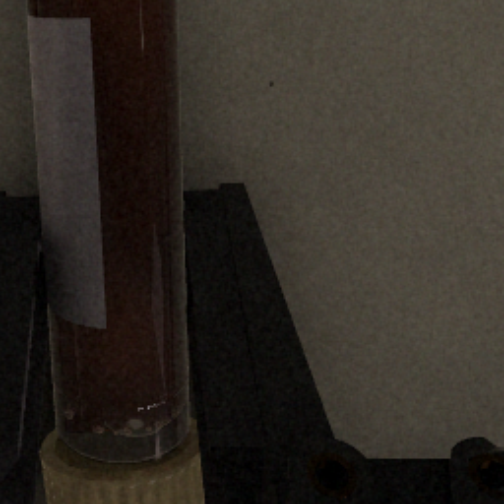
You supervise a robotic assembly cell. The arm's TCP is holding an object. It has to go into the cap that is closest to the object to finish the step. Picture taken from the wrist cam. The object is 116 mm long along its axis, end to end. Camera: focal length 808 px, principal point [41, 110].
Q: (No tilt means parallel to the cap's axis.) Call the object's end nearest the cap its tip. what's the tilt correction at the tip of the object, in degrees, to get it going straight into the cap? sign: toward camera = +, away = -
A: +12°
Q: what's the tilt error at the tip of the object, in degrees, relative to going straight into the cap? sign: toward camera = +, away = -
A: -12°
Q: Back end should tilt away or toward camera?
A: away
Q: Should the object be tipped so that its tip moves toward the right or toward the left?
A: Its tip should move toward the right.
